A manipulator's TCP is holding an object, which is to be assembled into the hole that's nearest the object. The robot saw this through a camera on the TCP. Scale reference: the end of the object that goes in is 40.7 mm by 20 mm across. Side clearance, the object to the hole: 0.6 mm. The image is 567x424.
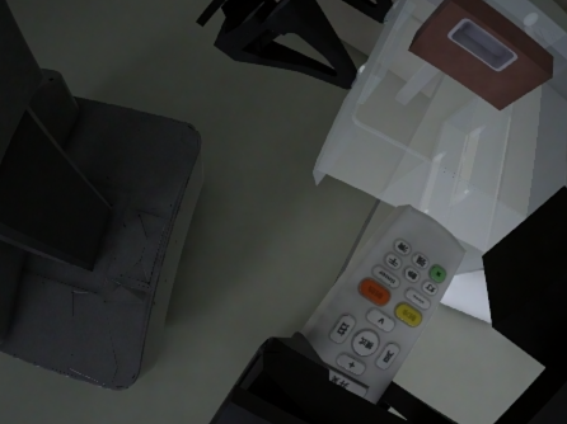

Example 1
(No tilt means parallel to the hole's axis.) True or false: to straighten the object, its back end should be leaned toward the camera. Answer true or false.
true
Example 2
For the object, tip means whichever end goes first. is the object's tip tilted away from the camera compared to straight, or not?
no
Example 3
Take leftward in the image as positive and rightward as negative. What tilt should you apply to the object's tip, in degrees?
17°
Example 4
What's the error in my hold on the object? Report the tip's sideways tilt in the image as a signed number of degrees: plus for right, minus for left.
17°
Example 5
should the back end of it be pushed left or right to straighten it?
right
